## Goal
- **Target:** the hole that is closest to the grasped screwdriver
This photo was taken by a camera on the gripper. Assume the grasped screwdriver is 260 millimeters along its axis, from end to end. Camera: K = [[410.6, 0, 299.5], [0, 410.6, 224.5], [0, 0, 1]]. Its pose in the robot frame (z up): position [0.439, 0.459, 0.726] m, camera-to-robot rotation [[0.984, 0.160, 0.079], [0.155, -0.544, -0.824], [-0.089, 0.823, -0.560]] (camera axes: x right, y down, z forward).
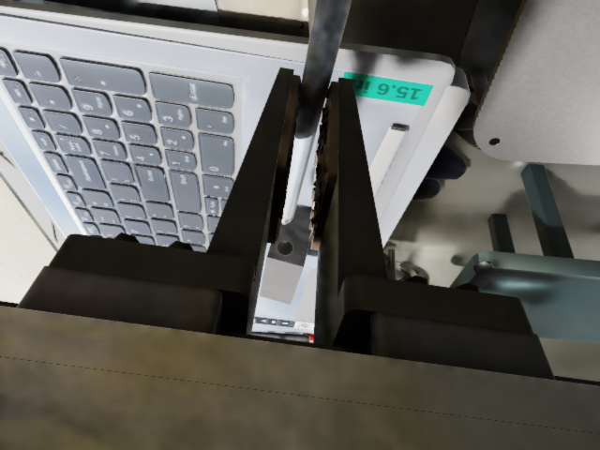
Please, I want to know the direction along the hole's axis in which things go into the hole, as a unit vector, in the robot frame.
[0.00, -1.00, 0.00]
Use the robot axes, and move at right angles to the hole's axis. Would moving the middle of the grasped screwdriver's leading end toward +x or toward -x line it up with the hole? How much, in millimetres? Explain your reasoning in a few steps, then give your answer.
Move to the right ≈ 3.4 mm, along [1.00, 0.00, 0.09]
Move further from the camera ≈ -3.0 mm, along [0.09, 0.00, -1.00]
x: 3.4 × 1.0 + -3.0 × 0.09 = 3.1 mm
Final answer: 3.1 mm +x
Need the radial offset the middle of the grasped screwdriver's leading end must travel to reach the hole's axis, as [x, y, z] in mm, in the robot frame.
[3.2, 0.0, 3.3]
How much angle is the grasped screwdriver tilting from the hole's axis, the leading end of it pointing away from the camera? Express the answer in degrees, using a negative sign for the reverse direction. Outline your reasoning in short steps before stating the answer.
If it were straight, the grasped screwdriver would be seen about 34° from end-on
It's seen about 24° from end-on
Its tail end leans 34 - 24 = 10° nearer to the camera, so its leading end points further from the camera
Final answer: 10
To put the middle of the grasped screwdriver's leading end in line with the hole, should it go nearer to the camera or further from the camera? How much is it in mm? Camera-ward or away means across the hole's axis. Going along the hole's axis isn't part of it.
3.0 mm nearer
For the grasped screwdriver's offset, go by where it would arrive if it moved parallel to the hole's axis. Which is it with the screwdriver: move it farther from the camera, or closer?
Move it closer to the camera, 3.0 mm.
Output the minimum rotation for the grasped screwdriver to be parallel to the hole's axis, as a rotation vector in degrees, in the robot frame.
[-11, 0, -1]
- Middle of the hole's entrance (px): (284, 247)
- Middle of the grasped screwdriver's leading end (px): (284, 222)
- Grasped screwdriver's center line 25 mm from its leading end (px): (289, 201)
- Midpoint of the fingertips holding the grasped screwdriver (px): (309, 115)
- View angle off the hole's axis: 31°
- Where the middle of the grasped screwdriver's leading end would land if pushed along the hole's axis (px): (279, 241)
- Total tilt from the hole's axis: 11°
